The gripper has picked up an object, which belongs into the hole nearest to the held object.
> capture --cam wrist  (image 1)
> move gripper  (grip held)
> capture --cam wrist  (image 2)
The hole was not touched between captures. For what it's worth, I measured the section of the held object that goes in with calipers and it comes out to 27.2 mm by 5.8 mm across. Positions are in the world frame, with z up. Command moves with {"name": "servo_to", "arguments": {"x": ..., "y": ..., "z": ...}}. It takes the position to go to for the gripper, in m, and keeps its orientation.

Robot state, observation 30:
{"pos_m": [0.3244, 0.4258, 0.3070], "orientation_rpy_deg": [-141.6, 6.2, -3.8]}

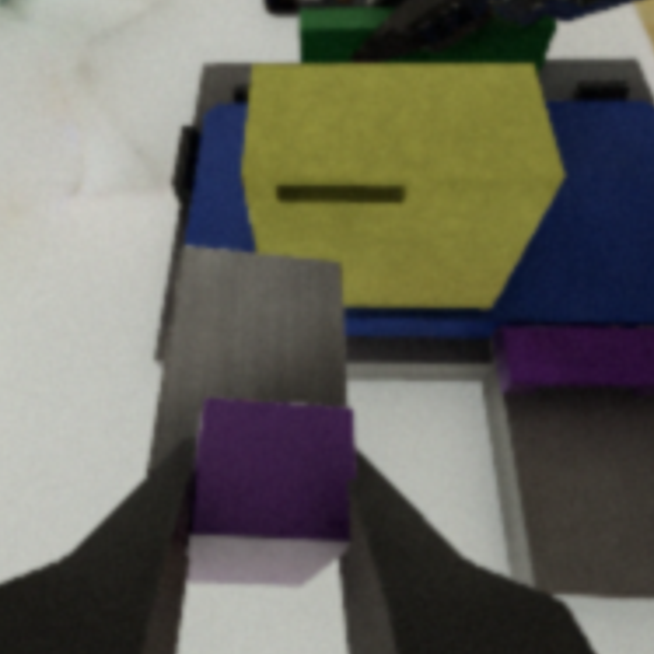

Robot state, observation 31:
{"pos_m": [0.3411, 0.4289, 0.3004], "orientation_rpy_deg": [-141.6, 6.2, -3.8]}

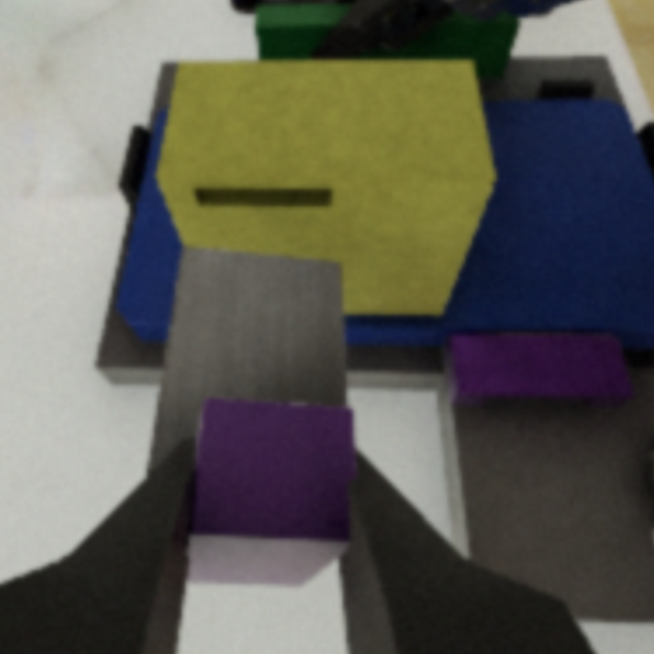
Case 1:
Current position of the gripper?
[0.3411, 0.4289, 0.3004]
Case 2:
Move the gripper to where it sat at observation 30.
{"name": "servo_to", "arguments": {"x": 0.3244, "y": 0.4258, "z": 0.3070}}
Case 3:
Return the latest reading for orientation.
[-141.6, 6.2, -3.8]
